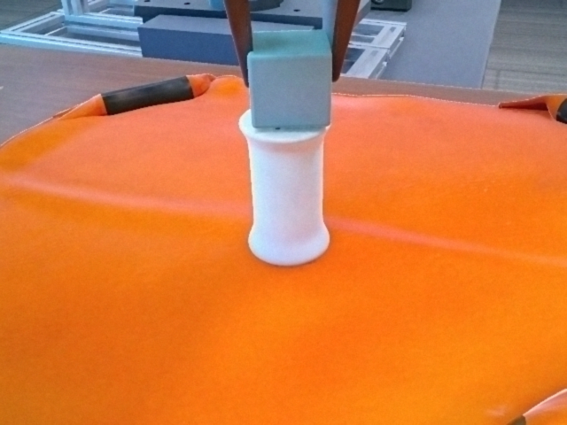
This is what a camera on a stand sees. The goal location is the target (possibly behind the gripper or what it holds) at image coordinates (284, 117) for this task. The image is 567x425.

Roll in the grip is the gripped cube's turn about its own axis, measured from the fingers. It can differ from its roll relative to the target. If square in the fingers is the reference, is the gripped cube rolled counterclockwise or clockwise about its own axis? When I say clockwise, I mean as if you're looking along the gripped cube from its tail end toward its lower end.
Clockwise
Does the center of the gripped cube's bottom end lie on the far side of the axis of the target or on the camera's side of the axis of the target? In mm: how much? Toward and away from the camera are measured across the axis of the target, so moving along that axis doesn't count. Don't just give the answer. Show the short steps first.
Lower end at (291, 112), target at (284, 117)
Gap along the axis ≈ 1.1 mm
Pushed straight on, it lands at (291, 115)
Its miss has a component of 1.8 px away from the camera
Scale that way ≈ 1.34 px/mm
Offset = 1.8 / 1.34 = 1.3 mm
Final answer: 1.3 mm to the far side
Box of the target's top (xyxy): [238, 99, 331, 139]
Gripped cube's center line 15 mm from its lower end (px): (290, 67)
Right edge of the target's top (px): (331, 116)
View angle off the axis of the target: 65 degrees
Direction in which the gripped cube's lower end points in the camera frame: [0.03, 0.82, 0.56]
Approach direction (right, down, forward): [0.04, 0.83, 0.56]
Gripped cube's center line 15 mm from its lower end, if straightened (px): (289, 67)
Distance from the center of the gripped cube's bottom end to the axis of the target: 2.5 mm
